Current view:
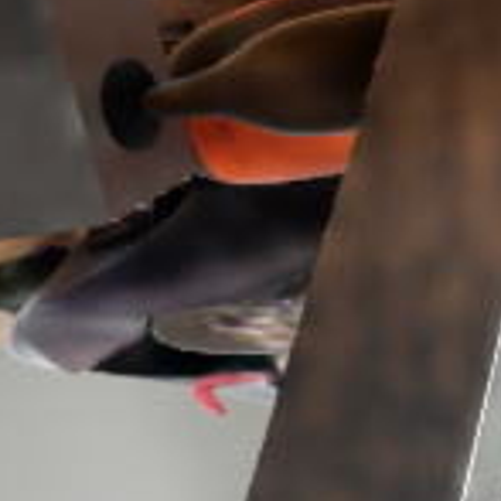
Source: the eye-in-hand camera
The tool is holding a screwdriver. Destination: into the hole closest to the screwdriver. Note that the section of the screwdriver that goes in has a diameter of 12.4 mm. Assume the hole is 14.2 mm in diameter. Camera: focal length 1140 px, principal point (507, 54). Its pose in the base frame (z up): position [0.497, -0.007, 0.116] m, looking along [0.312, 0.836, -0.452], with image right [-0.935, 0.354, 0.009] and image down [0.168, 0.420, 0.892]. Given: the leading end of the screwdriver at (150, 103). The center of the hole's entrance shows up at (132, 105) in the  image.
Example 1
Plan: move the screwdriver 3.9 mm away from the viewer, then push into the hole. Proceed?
Not yet. That move goes the wrong way. Tilt the screwdriver's rear end 11° away from the viewer, pivoting on its leading end. Shift the screwdriver 3.9 mm toward the viewer. Then slide it straight in.
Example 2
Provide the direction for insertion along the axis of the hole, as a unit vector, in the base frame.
[1.00, 0.00, 0.00]
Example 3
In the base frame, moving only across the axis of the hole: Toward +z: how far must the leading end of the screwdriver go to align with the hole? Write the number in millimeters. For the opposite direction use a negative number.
1.7
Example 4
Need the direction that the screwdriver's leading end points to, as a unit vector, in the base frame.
[0.98, 0.16, -0.10]
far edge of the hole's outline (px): (161, 99)
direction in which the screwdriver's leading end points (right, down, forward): [-0.86, 0.14, 0.48]
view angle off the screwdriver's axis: 44°
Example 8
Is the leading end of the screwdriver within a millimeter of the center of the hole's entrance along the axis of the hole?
yes
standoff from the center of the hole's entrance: 0.2 mm
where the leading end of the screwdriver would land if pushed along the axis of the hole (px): (148, 103)
